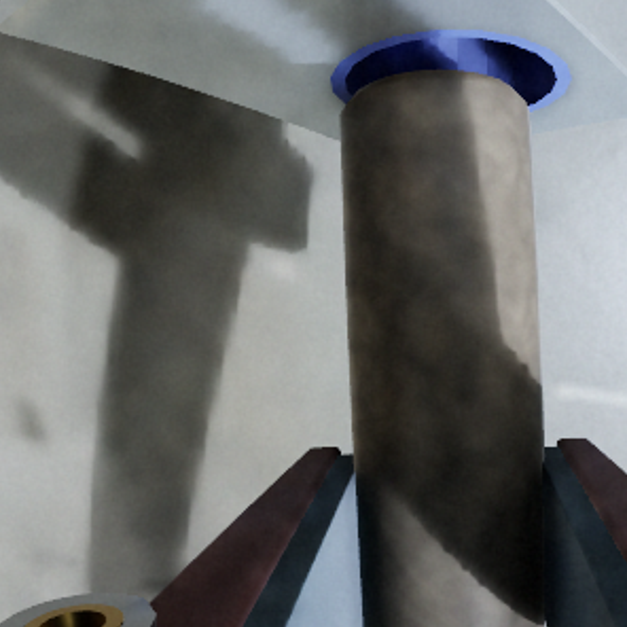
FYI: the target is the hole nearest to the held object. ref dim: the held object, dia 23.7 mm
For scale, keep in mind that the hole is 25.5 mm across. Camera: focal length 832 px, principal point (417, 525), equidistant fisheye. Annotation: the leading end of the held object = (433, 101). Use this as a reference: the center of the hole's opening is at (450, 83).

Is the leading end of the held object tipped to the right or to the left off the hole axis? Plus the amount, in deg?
1° left

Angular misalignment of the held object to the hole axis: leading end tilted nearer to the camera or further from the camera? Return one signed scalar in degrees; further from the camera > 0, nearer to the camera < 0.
-1

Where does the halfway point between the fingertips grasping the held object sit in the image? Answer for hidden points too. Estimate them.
(451, 524)

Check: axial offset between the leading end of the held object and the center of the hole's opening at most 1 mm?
yes

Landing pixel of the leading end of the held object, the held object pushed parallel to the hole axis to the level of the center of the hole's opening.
(433, 97)

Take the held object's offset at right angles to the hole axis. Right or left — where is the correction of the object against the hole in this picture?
Right

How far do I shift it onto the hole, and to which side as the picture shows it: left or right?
2.2 mm to the right

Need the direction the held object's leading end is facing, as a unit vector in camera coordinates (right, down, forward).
[-0.04, -0.99, -0.13]

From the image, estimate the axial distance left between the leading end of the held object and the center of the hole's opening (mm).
0.6

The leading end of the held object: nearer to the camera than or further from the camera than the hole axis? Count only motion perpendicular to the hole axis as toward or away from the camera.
further

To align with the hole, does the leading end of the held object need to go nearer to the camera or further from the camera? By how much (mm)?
4.6 mm nearer
